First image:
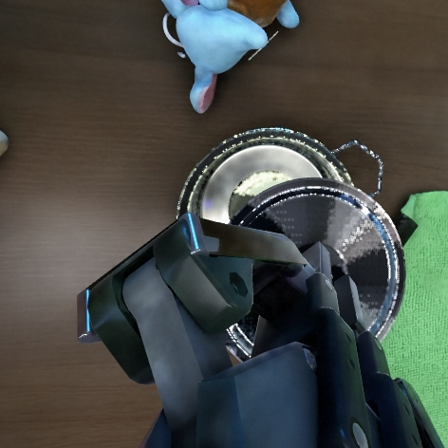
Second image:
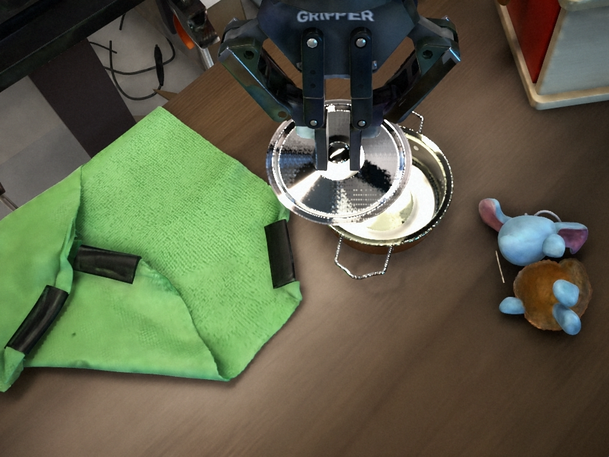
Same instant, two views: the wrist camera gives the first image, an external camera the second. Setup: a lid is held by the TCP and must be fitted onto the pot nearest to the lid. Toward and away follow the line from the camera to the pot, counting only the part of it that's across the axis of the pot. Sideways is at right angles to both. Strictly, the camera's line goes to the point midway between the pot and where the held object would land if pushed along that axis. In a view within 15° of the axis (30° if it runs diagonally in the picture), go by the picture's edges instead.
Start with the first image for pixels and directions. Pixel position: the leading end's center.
(311, 277)

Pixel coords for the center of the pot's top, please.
(272, 219)

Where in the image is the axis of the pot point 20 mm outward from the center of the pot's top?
(276, 227)

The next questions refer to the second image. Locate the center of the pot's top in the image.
(381, 181)

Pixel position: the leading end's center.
(338, 160)

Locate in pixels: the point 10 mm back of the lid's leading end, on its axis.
(338, 153)

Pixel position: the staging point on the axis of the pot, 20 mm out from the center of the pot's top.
(381, 166)

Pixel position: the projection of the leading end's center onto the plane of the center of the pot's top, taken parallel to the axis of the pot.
(340, 179)

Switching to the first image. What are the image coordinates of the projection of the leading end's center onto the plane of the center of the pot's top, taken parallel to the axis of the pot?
(302, 260)

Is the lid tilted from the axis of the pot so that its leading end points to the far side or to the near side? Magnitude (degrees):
3 degrees to the far side

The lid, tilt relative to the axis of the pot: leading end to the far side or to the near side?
Far side

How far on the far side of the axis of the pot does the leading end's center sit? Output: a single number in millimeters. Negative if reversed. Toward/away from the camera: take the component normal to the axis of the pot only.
29.0

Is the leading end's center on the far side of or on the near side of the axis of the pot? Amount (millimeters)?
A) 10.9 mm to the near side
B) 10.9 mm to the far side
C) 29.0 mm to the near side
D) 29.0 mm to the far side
D

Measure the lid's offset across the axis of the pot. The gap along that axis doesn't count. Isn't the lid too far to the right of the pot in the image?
Yes

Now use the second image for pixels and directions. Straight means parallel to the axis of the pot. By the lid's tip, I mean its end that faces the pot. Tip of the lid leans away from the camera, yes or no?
Yes

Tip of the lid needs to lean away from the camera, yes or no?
No

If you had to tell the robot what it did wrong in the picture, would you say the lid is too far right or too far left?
I'd say it's too far left.

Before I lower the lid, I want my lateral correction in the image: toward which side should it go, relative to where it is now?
The right.
